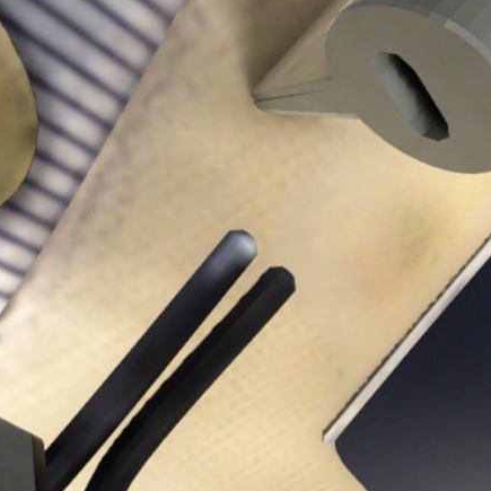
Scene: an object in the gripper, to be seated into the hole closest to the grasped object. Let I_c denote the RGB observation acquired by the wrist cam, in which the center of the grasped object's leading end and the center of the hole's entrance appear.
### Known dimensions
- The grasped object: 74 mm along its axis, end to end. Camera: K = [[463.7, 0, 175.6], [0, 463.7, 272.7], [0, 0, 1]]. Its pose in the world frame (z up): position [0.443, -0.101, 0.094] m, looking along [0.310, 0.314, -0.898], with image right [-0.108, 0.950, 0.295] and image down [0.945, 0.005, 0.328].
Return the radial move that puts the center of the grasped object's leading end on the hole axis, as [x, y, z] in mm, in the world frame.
[0.7, 0.9, -2.0]
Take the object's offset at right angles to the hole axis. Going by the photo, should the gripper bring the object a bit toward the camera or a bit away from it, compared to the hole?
A bit away from the camera, 2.3 mm.
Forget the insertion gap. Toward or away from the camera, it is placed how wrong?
Too much toward the camera
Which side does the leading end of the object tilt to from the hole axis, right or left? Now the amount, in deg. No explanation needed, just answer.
1 degree left
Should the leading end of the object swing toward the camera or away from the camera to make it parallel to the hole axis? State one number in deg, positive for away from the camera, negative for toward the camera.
-4
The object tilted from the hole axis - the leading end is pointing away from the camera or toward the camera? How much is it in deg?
4 degrees away
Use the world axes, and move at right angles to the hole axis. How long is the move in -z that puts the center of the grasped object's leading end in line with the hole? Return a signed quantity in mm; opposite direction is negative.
2.0
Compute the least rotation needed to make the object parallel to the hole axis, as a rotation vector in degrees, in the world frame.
[2, 3, 1]
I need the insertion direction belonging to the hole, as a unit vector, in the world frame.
[-0.79, 0.62, 0.00]
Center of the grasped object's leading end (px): (270, 253)
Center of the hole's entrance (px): (411, 98)
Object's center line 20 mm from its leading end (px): (159, 379)
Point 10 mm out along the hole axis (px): (354, 160)
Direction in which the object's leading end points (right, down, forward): [0.66, -0.75, 0.02]
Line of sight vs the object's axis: 80 degrees
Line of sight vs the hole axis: 61 degrees
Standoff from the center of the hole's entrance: 25.6 mm
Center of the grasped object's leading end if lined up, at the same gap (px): (268, 254)
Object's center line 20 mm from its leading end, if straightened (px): (158, 375)
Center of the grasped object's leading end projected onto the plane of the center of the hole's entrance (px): (419, 91)
